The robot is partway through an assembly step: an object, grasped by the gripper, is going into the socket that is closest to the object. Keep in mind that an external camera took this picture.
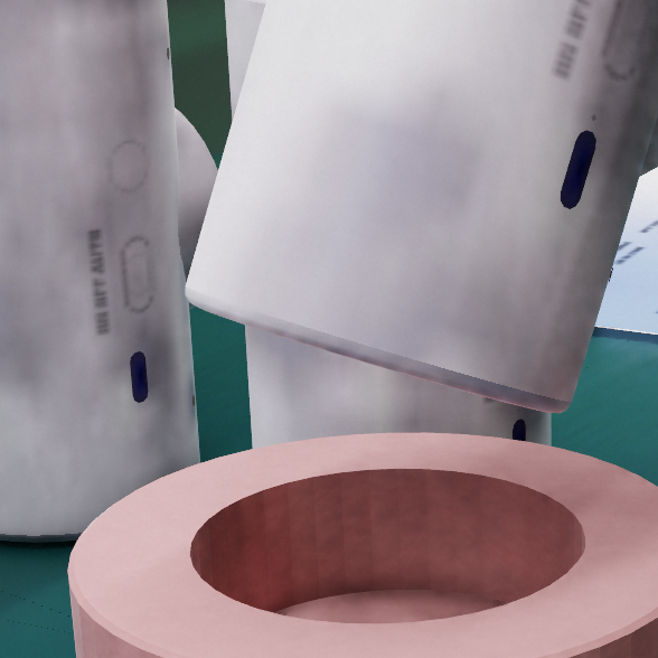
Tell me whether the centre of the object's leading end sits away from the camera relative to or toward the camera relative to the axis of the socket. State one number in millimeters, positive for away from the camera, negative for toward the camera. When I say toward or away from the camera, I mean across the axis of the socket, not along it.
0
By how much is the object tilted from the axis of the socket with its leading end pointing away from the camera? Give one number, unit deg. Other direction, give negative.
-16.6
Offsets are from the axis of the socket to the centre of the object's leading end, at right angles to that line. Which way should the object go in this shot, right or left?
It should go right.
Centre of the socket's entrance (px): (389, 539)
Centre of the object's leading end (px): (376, 359)
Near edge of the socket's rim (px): (392, 623)
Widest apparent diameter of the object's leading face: 401 px
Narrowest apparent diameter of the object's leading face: 13 px
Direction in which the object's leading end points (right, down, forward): [-0.29, 0.95, 0.08]
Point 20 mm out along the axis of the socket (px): (383, 387)
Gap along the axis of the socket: 24 mm
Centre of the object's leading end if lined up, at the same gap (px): (382, 358)
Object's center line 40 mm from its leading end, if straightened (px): (363, 22)
